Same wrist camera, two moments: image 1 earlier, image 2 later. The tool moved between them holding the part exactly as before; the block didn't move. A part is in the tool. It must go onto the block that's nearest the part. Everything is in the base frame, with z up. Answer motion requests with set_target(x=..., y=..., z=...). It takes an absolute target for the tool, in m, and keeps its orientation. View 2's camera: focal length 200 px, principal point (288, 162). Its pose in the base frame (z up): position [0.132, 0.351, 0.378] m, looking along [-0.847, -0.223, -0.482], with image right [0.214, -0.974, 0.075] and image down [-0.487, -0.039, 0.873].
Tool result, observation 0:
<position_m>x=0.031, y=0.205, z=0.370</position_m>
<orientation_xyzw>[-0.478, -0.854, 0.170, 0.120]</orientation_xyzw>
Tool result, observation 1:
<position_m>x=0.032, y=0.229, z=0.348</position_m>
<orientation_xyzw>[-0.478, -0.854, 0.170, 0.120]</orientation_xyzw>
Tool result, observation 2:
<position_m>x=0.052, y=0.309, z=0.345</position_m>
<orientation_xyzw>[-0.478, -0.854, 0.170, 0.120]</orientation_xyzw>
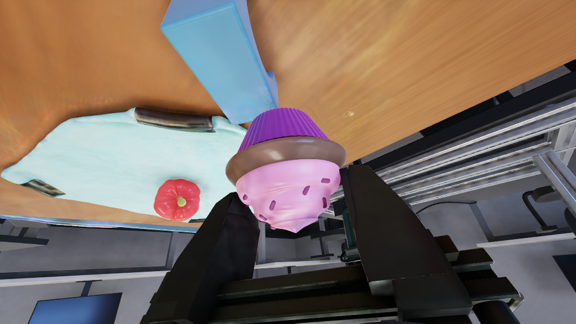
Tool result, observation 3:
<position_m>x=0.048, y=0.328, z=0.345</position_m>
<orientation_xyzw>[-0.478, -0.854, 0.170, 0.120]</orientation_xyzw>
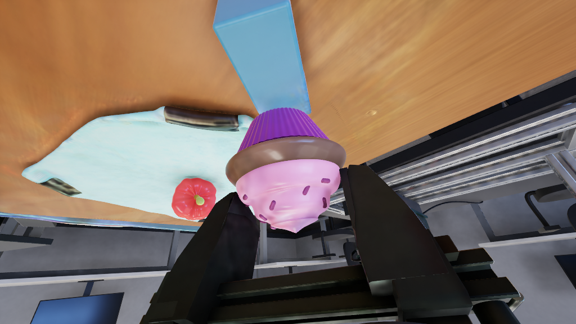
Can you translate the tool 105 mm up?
set_target(x=0.048, y=0.328, z=0.450)
